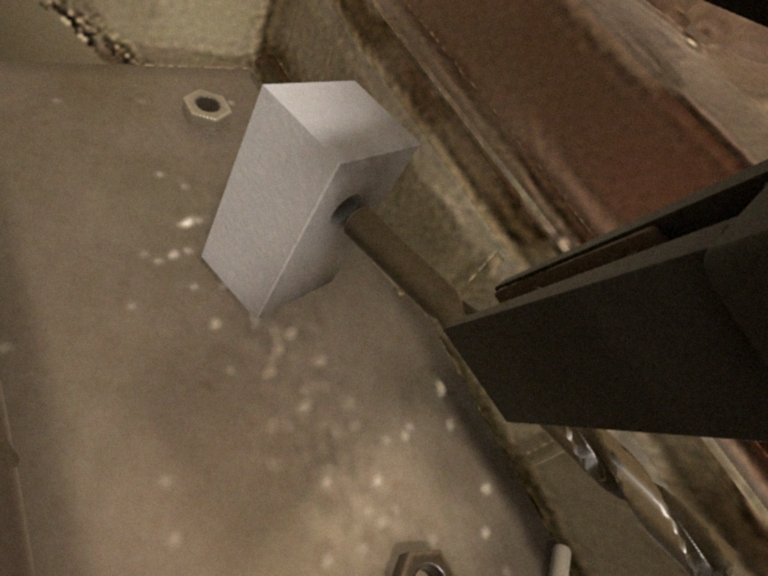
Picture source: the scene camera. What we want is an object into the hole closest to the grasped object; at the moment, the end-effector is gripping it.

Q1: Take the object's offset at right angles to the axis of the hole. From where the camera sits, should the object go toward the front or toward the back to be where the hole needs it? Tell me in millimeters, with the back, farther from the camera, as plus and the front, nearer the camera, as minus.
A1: -6.5 mm
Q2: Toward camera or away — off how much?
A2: 6.5 mm away from the camera.
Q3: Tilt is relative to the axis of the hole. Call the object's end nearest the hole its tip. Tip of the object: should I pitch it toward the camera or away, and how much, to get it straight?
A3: Toward, 7°
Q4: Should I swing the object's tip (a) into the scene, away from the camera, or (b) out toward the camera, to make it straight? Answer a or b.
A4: b
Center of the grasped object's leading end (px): (356, 219)
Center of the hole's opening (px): (345, 209)
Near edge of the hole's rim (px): (340, 203)
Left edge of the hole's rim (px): (331, 223)
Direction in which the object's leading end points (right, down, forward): [-0.67, -0.67, 0.32]
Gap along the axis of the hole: 1.9 mm
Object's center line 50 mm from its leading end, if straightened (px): (481, 349)
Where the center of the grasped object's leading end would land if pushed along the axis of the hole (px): (351, 215)
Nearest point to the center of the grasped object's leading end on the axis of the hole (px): (350, 214)
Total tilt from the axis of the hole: 7 deg
